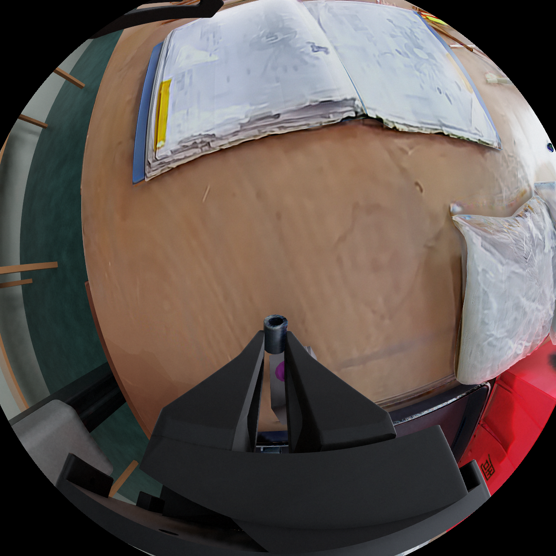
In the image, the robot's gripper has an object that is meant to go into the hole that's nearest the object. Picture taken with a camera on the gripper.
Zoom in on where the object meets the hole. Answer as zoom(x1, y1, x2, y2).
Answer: zoom(220, 300, 330, 410)
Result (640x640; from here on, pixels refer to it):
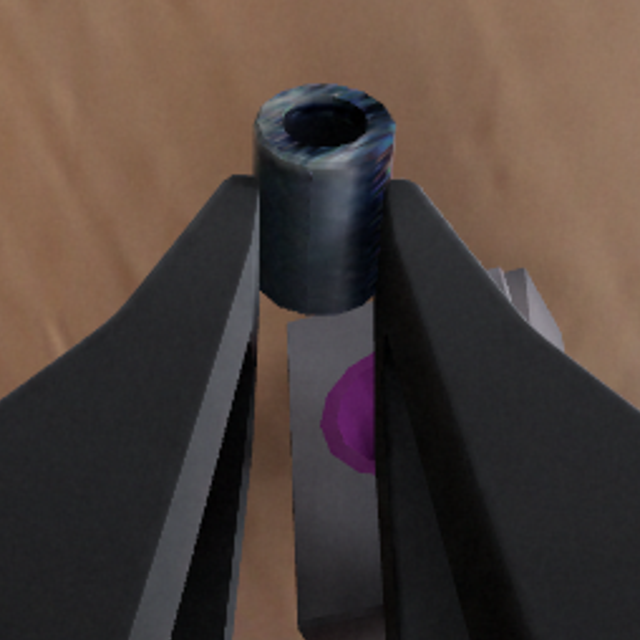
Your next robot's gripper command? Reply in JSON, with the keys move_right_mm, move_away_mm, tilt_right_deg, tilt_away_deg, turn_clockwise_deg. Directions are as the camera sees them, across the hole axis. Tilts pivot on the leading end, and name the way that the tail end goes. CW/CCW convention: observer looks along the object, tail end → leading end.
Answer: {"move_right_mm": 3.6, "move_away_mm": -1.9, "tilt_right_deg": -18, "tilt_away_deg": 6, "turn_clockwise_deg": 0}
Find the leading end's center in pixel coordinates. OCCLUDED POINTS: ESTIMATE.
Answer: (318, 273)
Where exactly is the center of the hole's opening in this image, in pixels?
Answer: (410, 403)
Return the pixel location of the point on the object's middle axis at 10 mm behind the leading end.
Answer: (321, 195)
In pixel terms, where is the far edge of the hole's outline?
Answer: (389, 356)
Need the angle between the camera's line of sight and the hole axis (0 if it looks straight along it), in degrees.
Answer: 44°
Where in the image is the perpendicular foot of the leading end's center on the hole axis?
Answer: (357, 271)
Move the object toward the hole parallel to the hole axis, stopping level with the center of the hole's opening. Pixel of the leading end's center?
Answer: (373, 404)
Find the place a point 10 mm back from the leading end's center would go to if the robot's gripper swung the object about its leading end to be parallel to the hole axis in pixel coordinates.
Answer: (286, 196)
